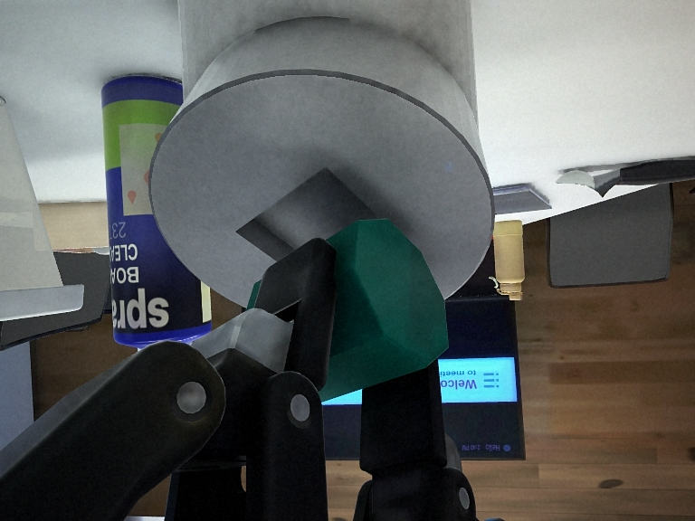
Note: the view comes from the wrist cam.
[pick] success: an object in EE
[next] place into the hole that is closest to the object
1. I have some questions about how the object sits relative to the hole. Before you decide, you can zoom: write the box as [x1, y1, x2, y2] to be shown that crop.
[170, 10, 570, 410]
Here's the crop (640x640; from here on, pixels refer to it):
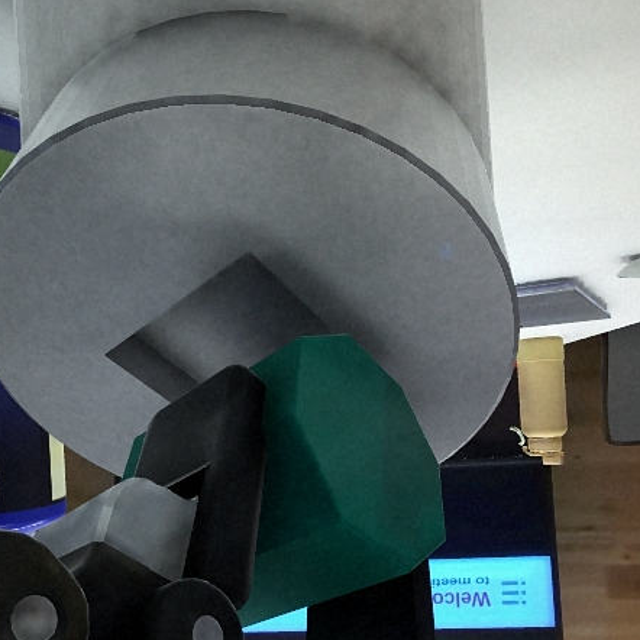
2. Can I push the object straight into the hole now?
No. Move the object 11 mm to the left and 3 mm further from the camera. Then slide it straight in.
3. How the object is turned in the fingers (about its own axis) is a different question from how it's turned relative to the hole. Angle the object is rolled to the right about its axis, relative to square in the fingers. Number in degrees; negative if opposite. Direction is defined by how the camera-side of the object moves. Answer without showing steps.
-1
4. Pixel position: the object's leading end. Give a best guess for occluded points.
[289, 406]
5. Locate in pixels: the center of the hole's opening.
[240, 364]
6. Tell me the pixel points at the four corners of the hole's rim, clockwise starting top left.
[103, 354], [248, 250], [379, 374], [234, 448]
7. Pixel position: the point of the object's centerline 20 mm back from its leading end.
[280, 491]
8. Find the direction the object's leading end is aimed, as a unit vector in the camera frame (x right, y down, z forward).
[0.09, -0.72, 0.69]
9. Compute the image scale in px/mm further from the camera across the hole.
3.4
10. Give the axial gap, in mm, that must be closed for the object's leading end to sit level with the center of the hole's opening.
12 mm
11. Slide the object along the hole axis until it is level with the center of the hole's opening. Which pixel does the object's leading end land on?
[294, 362]
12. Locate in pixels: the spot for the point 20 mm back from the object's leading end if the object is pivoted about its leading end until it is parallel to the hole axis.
[282, 494]
